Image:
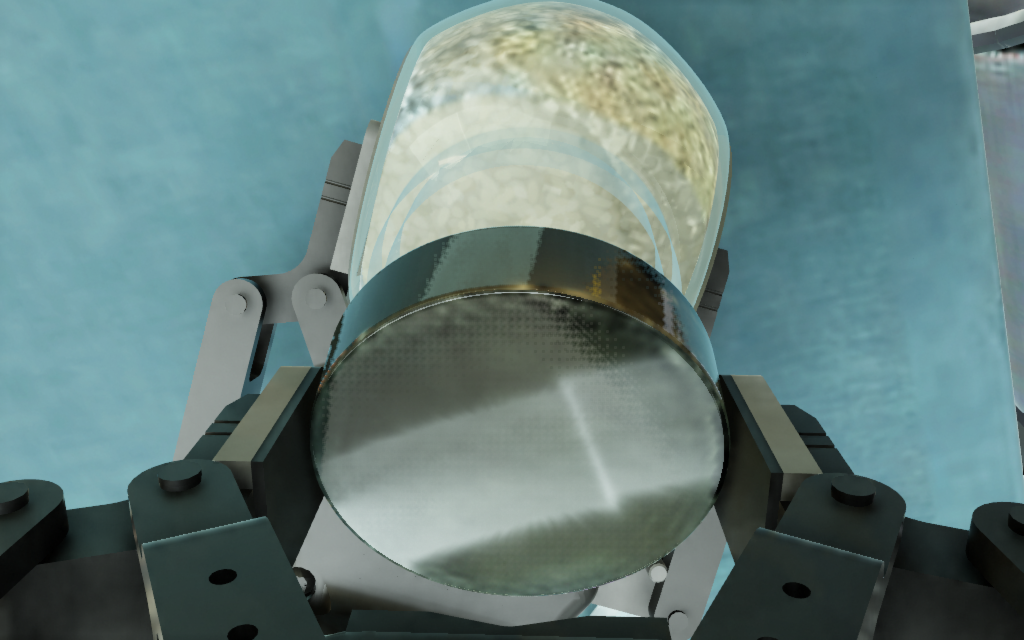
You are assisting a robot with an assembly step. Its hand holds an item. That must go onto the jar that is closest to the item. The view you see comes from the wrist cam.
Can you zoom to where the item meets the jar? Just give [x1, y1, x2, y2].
[180, 0, 800, 620]
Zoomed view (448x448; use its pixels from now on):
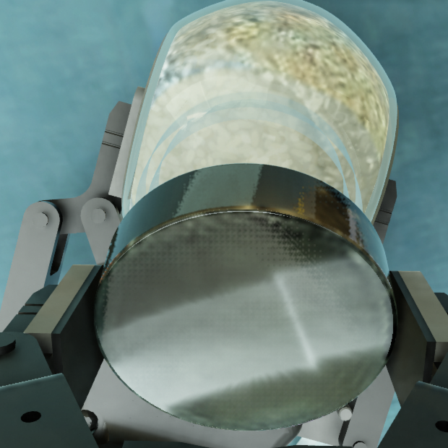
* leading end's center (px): [246, 283]
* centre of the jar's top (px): [247, 219]
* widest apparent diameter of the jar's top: 229 px
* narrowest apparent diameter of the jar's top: 209 px
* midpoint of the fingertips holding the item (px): [245, 307]
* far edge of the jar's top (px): [239, 317]
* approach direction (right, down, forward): [0.05, -0.42, 0.91]
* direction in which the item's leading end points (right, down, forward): [0.03, -0.58, 0.81]
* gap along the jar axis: 24.2 mm
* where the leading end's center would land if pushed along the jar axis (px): [249, 239]
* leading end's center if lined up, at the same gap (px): [243, 261]

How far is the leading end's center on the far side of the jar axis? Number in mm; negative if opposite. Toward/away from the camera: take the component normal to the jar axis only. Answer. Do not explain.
5.6

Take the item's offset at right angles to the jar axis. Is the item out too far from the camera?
Yes

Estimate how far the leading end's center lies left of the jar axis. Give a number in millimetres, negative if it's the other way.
-1.0

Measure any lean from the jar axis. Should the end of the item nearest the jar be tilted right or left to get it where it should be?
right

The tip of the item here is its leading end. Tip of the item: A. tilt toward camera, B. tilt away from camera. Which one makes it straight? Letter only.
B
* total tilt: 11 deg
